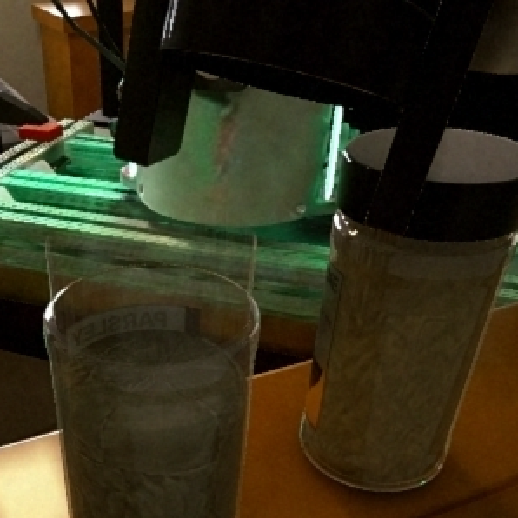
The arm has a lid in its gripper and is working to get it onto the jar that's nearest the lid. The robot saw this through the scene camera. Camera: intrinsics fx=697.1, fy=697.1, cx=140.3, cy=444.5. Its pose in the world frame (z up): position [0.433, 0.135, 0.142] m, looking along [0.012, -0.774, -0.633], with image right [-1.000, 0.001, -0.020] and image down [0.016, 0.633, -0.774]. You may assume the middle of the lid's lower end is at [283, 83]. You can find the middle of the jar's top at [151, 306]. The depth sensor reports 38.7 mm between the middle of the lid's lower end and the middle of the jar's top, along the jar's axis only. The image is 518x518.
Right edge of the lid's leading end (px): [407, 114]
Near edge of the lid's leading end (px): [305, 73]
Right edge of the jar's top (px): [261, 309]
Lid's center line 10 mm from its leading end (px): [300, 18]
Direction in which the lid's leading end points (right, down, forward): [-0.22, 0.89, 0.40]
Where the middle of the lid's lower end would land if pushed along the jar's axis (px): [262, 287]
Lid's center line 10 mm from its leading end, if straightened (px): [289, 17]

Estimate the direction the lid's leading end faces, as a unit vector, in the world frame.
[0.24, 0.25, -0.94]

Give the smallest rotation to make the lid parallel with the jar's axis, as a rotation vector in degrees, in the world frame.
[-15, 14, 0]

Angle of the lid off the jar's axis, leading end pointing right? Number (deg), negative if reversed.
-12

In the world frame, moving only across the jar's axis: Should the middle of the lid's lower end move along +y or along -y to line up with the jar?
+y

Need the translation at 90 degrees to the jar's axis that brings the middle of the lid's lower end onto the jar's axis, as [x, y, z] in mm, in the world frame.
[23.5, 7.6, 0.0]

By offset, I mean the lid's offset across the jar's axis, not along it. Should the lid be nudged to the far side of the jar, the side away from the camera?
No

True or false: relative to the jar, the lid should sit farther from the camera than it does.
False

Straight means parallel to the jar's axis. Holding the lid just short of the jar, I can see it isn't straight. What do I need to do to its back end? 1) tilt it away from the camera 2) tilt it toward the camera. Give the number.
2

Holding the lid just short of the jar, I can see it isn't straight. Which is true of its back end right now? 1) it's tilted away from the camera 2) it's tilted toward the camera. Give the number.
1
